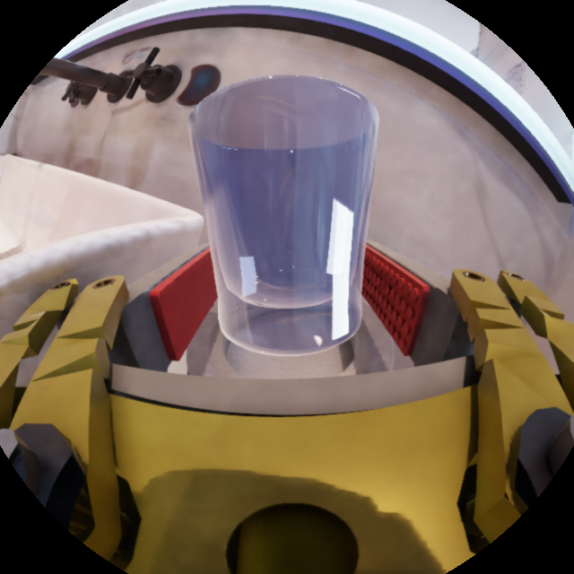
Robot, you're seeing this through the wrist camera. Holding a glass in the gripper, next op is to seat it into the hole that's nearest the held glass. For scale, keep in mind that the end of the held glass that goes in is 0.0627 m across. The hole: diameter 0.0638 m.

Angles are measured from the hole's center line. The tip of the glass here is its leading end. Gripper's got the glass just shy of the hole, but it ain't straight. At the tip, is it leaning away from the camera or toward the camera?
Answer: Toward

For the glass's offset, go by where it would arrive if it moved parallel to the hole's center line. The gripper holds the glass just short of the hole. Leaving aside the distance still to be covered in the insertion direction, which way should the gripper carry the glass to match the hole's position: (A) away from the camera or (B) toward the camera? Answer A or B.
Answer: B
